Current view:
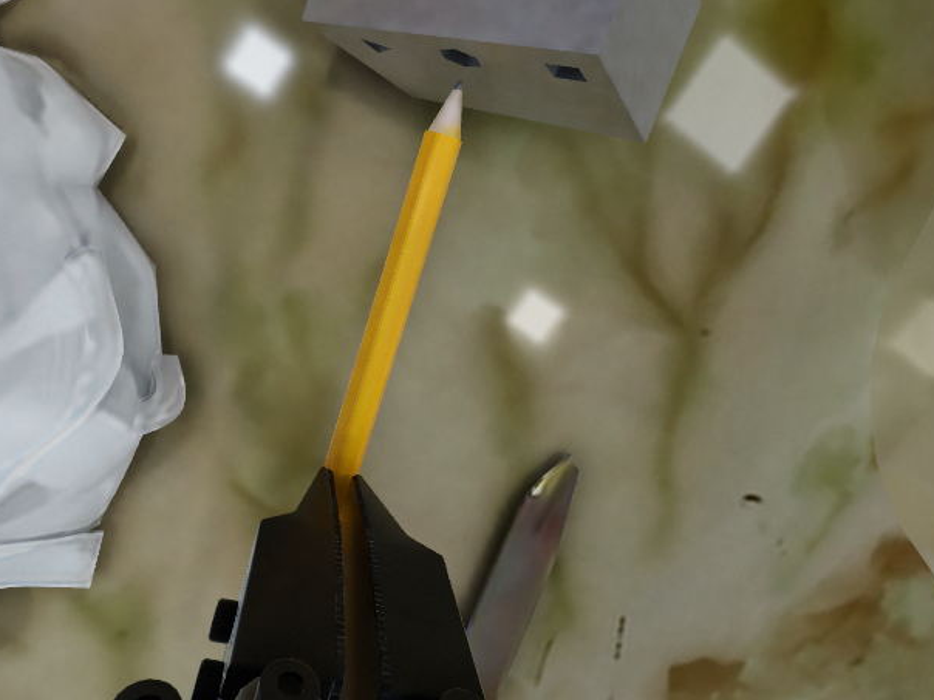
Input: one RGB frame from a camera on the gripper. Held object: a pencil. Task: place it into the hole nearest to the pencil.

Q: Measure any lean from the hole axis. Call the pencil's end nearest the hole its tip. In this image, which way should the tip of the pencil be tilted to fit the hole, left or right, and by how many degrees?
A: Right, 2.3 degrees

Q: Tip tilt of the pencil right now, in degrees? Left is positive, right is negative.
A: +2.3°

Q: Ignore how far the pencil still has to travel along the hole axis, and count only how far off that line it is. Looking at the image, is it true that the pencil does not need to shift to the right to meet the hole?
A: Yes

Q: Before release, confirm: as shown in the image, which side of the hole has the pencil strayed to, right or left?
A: Right
